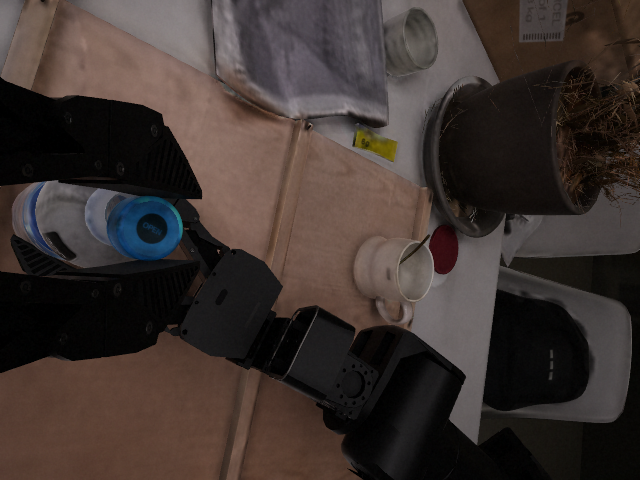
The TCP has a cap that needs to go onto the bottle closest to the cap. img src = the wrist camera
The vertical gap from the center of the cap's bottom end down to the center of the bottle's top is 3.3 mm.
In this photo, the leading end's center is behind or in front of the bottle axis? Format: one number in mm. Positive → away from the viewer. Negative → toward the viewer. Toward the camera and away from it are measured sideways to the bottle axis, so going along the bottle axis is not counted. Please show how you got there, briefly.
Leading end at (140, 227), bottle at (130, 214)
Gap along the axis ≈ 3.3 mm
Pushed straight on, it lands at (138, 227)
Its miss has a component of 7.4 px away from the viewer
Scale that way ≈ 2.11 px/mm
Offset = 7.4 / 2.11 = 3.5 mm
=> 3.5
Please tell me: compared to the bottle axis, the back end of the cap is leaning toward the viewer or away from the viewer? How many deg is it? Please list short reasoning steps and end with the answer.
If it were straight, the cap would be seen about 18° from end-on
It's seen about 17° from end-on
Its back end leans 18 - 17 = 1° toward the viewer, so its leading end points away from the viewer
=> toward, 1 degree
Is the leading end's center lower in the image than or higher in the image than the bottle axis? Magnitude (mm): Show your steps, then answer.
Leading end at (140, 227), bottle at (130, 214)
Gap along the axis ≈ 3.3 mm
Pushed straight on, it lands at (138, 227)
Its miss has a component of 12.7 px toward the bottom of the picture
Scale that way ≈ 2.02 px/mm
Offset = 12.7 / 2.02 = 6.3 mm
=> lower, 6.3 mm
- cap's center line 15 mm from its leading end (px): (150, 228)
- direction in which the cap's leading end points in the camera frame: [-0.65, -0.05, 0.76]
